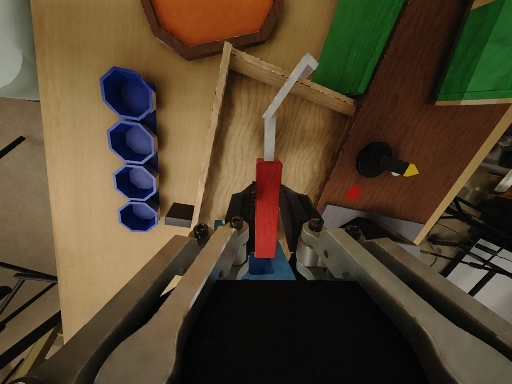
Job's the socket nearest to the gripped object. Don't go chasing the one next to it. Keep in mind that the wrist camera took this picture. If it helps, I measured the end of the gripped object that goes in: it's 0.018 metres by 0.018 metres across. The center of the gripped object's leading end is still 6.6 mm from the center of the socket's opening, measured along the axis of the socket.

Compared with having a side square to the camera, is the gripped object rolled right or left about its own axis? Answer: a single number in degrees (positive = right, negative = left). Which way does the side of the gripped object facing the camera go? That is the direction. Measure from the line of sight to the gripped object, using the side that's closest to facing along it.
6
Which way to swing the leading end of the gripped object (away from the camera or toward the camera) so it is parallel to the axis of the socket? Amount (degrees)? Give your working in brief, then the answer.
If it were straight, the gripped object would be seen about 50° from end-on
It's seen about 49° from end-on
Its back end leans 50 - 49 = 1° toward the camera, so its leading end points away from the camera
So: 1° toward
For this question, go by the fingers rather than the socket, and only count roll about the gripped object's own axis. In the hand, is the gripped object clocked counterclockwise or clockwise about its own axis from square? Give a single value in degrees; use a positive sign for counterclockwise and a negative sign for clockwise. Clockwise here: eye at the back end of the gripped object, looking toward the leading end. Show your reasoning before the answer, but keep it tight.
Across its leading end, its midline runs from [254, 251] to [274, 251]
Square in the fingers, that would run from [254, 251] to [274, 252]
So it's rolled about 2° counterclockwise
So: 2
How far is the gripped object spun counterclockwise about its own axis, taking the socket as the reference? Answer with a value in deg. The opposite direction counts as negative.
-8
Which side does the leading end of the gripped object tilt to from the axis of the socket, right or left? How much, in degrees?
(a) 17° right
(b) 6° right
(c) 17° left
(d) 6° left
b
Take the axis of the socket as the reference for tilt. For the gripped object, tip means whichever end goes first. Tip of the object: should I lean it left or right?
Left.
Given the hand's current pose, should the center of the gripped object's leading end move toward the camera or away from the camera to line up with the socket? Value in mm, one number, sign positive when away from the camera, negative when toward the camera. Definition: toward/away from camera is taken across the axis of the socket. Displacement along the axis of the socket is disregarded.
-8.8
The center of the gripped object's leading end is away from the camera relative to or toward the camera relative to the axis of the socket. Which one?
away
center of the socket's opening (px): [260, 264]
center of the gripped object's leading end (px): [264, 251]
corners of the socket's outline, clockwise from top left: [246, 255], [269, 255], [275, 273], [249, 275]
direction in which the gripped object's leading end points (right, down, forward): [-0.01, 0.93, 0.37]
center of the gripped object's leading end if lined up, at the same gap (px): [261, 258]
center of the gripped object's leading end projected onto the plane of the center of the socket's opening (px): [263, 257]
